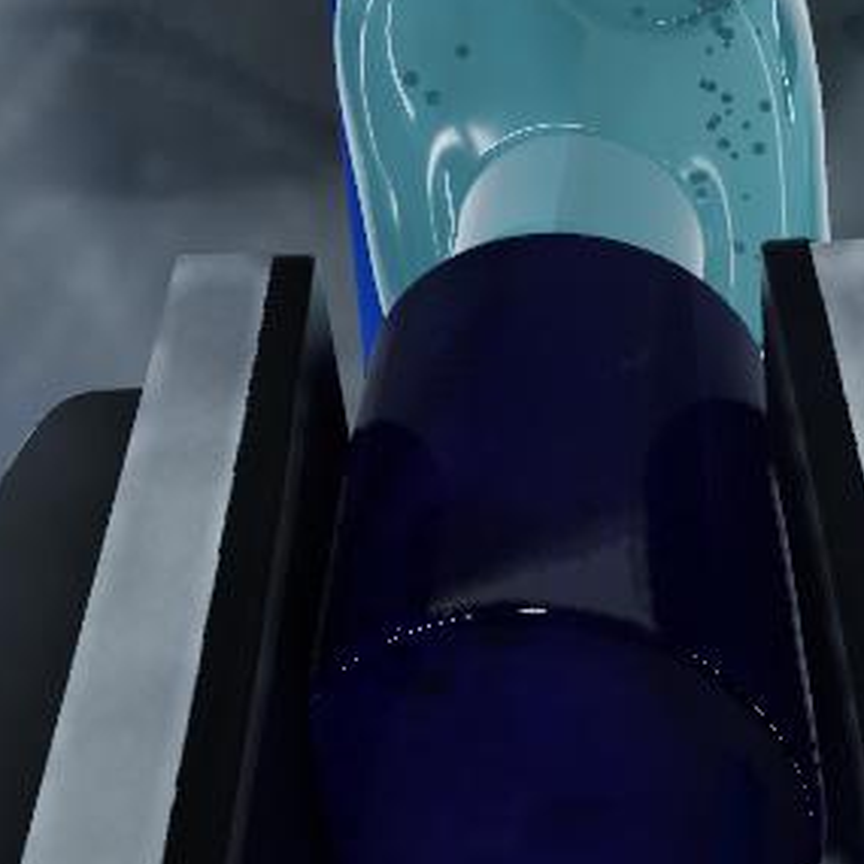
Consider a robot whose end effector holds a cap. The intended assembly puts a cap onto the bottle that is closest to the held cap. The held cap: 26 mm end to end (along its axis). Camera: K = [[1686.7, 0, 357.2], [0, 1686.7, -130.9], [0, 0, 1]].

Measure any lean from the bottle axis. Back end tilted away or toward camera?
away
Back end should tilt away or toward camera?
toward
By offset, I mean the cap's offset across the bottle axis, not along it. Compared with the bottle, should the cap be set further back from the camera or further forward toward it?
Further forward
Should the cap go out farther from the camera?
No
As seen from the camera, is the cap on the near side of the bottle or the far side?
far
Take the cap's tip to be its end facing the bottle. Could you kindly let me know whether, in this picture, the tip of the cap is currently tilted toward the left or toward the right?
The tip is tilted toward the left.
